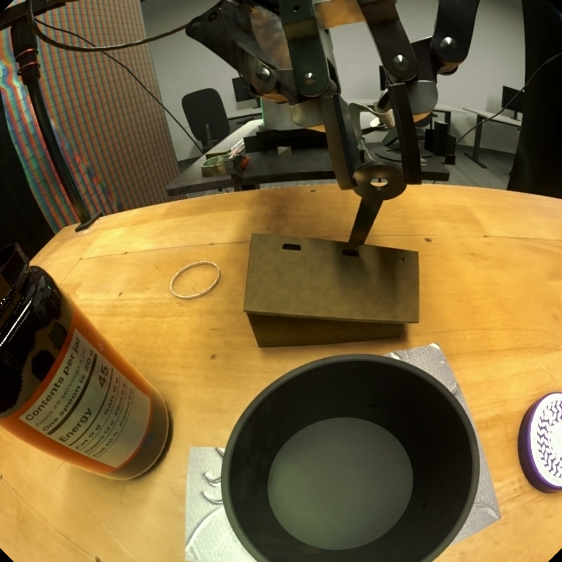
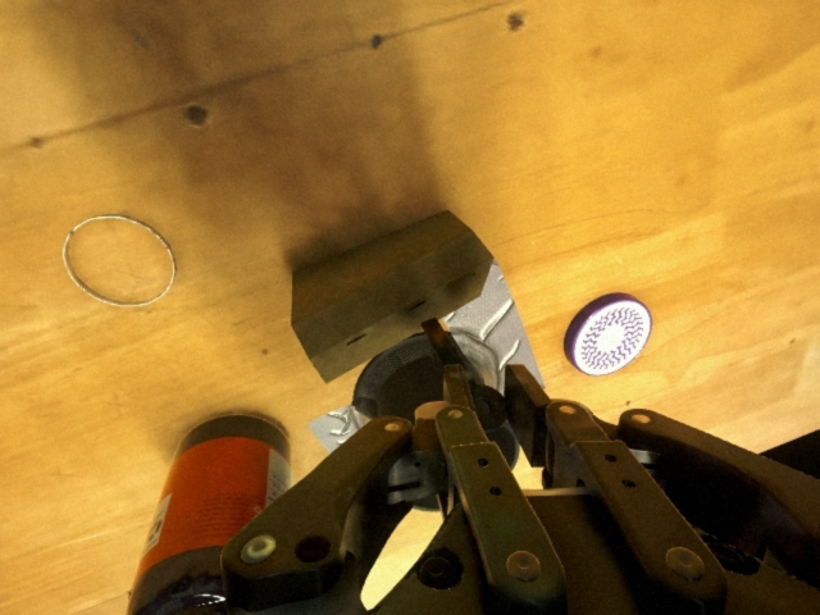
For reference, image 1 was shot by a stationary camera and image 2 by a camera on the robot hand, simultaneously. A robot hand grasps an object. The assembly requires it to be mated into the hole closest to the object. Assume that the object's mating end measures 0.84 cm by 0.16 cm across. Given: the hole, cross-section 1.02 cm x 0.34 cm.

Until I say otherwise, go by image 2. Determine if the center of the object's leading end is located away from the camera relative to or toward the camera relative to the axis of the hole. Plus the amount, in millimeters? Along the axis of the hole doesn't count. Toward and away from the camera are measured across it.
toward, 2.4 mm

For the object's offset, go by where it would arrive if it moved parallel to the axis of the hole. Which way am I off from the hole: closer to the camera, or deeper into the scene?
Closer to the camera.

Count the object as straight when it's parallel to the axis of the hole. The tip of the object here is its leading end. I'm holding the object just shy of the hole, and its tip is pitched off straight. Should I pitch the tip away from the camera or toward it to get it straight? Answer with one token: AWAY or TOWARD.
TOWARD

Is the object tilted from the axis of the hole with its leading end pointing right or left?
right

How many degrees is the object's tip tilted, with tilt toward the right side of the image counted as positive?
2°
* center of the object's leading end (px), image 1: [355, 243]
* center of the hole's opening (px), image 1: [350, 253]
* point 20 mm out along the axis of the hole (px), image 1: [362, 241]
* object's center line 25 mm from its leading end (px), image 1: [366, 215]
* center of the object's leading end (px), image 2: [427, 320]
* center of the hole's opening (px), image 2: [417, 305]
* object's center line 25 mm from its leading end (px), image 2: [454, 363]
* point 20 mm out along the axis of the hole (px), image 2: [440, 339]
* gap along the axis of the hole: 9.6 mm
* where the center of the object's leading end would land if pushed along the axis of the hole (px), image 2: [416, 303]
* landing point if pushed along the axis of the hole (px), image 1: [350, 248]
